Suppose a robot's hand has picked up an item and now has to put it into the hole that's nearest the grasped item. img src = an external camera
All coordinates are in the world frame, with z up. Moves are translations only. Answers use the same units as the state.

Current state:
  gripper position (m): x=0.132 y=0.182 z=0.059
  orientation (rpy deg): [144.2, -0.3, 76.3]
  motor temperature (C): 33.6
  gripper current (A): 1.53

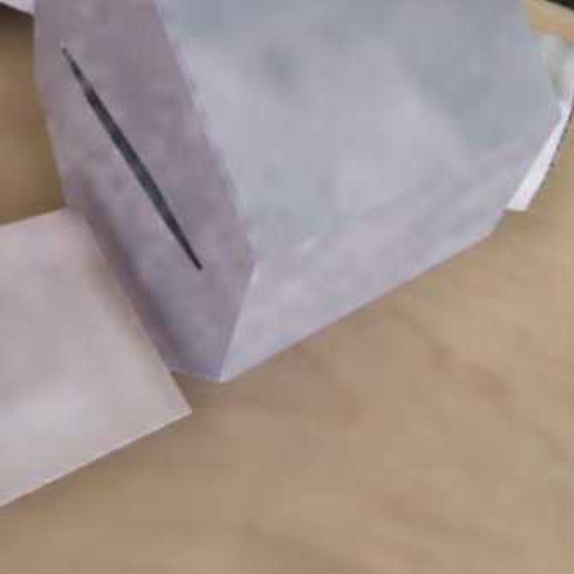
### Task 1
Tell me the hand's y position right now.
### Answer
0.182
